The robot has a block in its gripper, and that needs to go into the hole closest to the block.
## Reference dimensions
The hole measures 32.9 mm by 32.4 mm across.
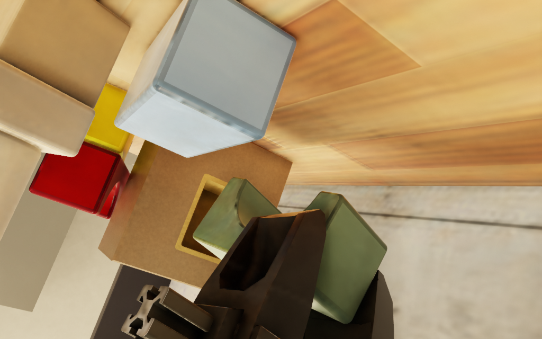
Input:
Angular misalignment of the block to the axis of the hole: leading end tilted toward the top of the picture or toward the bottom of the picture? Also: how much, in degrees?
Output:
5° up
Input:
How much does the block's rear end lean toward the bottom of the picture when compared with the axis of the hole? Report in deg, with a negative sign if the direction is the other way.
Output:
5
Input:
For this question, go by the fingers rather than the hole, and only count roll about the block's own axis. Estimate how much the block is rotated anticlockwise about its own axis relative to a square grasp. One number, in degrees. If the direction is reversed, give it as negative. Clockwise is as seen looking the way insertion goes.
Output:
0
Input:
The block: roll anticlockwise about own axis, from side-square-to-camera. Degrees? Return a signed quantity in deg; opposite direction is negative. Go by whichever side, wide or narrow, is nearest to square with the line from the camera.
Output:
-19
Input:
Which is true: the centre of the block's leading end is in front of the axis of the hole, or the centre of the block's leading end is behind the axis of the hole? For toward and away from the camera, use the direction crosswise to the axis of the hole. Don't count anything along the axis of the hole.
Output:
In front
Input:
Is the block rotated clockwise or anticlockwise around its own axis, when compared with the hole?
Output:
Clockwise
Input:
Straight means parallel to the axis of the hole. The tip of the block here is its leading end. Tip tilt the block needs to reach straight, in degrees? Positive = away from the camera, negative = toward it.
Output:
+12°
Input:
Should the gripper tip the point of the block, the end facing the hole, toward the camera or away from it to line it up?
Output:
Away from it
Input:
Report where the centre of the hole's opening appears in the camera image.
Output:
(225, 223)
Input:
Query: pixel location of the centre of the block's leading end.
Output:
(235, 225)
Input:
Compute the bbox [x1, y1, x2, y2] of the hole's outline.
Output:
[180, 178, 265, 267]
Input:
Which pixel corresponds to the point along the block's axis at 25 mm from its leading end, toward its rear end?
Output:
(274, 237)
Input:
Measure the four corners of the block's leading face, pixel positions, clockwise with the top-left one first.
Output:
(231, 175), (274, 216), (239, 274), (189, 236)
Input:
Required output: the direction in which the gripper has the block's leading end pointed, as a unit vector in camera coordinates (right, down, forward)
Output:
[-0.62, -0.07, 0.78]
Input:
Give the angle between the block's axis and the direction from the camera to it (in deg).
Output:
36
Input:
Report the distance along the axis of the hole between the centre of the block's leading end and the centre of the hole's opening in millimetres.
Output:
29 mm
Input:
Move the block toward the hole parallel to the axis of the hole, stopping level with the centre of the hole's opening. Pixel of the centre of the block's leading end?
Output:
(211, 222)
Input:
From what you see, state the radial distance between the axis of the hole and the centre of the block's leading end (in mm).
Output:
7
